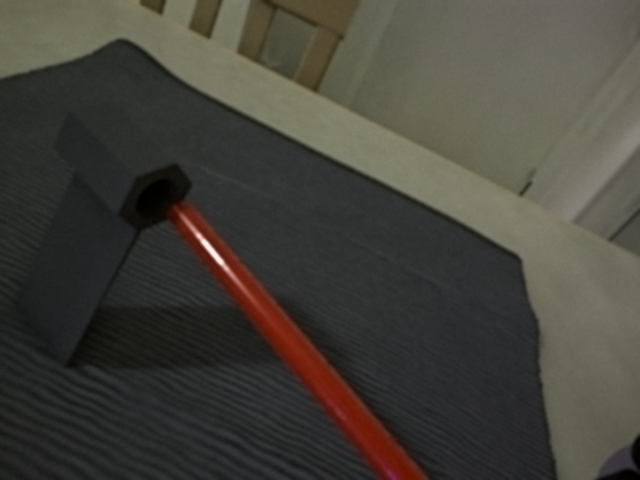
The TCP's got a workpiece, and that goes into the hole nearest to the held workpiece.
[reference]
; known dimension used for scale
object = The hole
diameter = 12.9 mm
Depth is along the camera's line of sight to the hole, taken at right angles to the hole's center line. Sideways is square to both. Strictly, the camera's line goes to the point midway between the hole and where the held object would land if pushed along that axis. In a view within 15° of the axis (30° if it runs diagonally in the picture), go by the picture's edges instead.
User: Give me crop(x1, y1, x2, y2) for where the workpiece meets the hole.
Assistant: crop(110, 140, 270, 300)
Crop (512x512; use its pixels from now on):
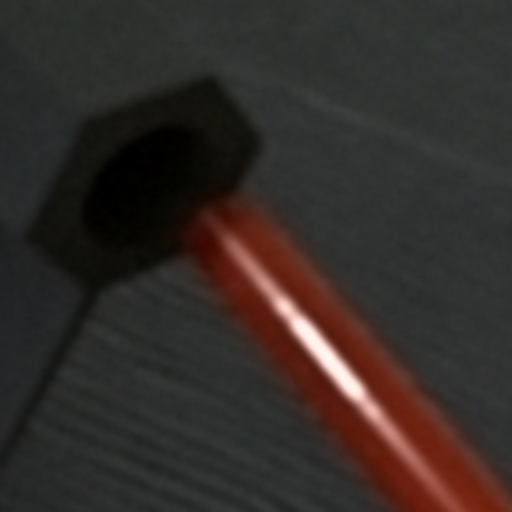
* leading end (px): (220, 229)
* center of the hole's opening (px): (151, 188)
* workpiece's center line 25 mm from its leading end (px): (387, 427)
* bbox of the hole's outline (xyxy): [82, 124, 217, 249]
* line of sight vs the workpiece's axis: 54.1 degrees
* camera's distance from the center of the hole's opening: 12.8 cm
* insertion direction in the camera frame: [-0.72, -0.61, 0.33]
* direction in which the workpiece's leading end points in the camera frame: [-0.65, -0.66, 0.37]
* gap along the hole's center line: 0.4 cm
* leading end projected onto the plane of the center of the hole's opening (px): (194, 203)
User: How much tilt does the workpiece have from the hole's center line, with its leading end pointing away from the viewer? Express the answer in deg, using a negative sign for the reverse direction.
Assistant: +1.4
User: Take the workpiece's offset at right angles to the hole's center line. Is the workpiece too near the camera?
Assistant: No
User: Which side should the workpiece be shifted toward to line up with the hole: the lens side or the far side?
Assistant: the lens side
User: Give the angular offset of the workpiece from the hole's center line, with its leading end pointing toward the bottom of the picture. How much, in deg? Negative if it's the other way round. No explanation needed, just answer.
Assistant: -4.7
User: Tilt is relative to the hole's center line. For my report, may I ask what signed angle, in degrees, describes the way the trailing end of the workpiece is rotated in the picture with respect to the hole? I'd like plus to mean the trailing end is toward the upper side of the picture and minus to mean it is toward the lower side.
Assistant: -4.7°
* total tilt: 4.8 degrees
